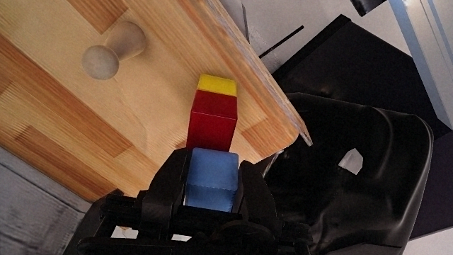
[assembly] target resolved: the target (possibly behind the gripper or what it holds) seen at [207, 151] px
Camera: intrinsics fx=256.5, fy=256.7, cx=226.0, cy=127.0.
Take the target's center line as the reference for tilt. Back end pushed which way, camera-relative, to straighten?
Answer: Toward the camera.

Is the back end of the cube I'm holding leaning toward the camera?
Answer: No.

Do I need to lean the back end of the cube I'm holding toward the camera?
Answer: Yes.

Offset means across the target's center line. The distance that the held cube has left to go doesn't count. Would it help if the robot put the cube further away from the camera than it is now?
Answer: No

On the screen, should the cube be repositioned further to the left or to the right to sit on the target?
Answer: It should be repositioned further to the left.

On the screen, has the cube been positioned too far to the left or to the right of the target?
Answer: It has been positioned too far to the right.
